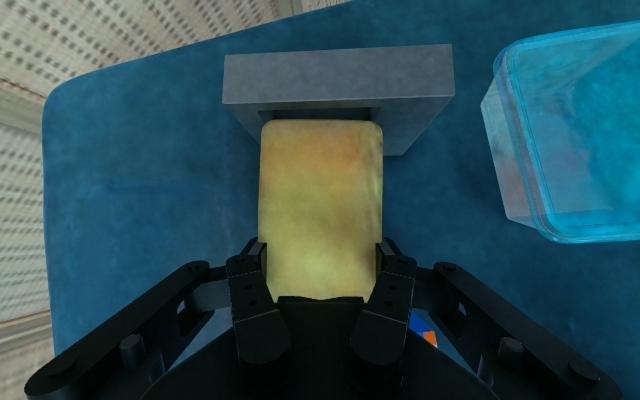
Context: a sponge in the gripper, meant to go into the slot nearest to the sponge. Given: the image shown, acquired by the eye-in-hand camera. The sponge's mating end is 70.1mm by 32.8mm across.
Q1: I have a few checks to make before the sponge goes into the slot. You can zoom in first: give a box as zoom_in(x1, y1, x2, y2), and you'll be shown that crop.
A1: zoom_in(150, 40, 450, 340)
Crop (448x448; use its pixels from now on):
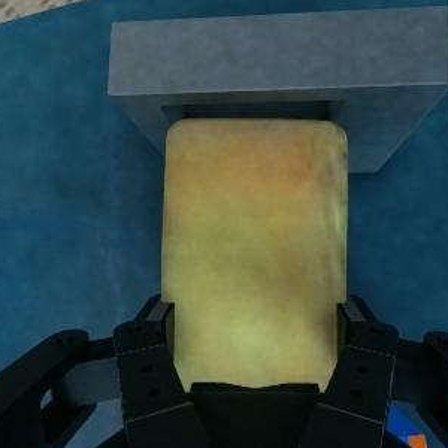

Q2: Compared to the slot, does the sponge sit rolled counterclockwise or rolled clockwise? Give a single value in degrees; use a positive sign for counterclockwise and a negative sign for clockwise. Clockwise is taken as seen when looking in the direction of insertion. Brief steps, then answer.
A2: Across its leading end, its midline runs from x=183, y=132 to x=327, y=132
Matched to the slot, that would run from x=184, y=134 to x=328, y=131
So it's rolled about 4° clockwise
=> -4

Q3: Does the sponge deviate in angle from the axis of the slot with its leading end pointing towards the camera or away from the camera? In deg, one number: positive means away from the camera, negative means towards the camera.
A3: -4

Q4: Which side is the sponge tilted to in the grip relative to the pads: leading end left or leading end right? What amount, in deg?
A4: 0°

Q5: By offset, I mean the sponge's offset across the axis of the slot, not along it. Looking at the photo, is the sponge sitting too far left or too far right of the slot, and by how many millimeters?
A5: Too far right, 1.0 mm

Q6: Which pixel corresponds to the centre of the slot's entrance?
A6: x=253, y=123

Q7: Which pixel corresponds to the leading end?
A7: x=255, y=132

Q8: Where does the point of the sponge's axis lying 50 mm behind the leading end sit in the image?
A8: x=254, y=249

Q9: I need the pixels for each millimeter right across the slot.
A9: 2.3

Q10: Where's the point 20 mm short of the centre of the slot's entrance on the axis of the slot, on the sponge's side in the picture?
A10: x=252, y=168

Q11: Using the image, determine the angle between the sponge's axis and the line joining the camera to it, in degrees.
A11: 69°

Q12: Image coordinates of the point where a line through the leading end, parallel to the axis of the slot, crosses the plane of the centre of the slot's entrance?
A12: x=255, y=122
